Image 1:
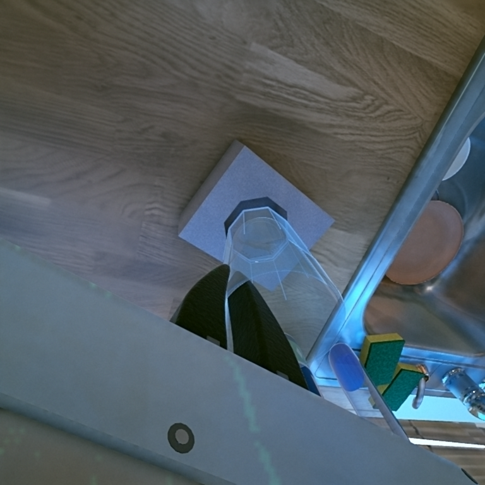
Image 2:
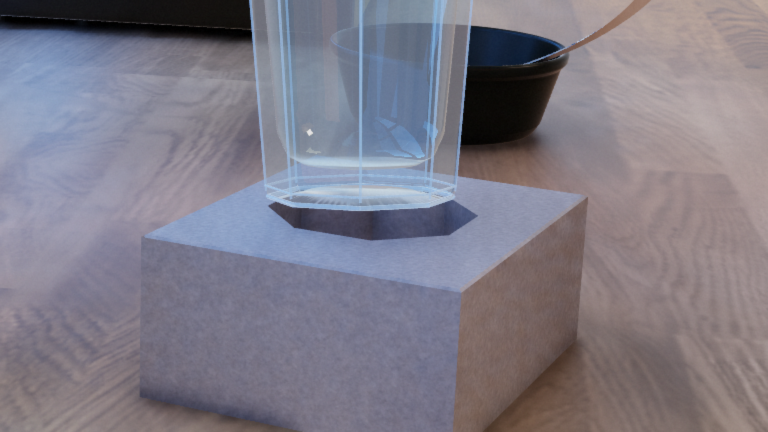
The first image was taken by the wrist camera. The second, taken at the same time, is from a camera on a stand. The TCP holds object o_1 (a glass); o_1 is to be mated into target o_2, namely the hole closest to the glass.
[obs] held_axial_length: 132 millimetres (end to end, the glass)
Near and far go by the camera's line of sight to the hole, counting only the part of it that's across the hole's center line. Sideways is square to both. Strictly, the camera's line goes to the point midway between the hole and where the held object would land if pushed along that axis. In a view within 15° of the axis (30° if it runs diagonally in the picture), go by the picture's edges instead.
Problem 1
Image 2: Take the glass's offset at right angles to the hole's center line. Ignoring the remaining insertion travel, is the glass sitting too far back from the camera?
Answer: No.

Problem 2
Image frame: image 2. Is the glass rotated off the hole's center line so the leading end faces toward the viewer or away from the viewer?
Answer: toward

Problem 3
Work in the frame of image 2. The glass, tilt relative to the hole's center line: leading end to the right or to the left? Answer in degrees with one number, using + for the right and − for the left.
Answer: 2

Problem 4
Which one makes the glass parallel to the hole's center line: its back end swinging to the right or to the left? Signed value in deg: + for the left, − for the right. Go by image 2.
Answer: -2

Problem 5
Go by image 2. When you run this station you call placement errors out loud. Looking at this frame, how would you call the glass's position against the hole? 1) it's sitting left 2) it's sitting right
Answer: 1

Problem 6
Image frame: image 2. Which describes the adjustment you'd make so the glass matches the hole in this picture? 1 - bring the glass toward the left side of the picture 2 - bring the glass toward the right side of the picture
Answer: 2
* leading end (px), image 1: (258, 234)
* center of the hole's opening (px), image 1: (257, 229)
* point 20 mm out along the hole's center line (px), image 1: (261, 237)
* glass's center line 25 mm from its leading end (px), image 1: (261, 246)
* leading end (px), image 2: (360, 199)
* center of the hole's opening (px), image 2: (372, 210)
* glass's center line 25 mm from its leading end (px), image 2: (360, 123)
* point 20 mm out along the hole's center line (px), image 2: (375, 151)
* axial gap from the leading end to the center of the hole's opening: 4.1 mm
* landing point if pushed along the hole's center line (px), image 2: (360, 211)
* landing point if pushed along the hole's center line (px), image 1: (257, 233)

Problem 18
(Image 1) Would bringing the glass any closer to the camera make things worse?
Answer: No

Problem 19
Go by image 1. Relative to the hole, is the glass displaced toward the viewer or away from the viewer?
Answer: Away from the viewer
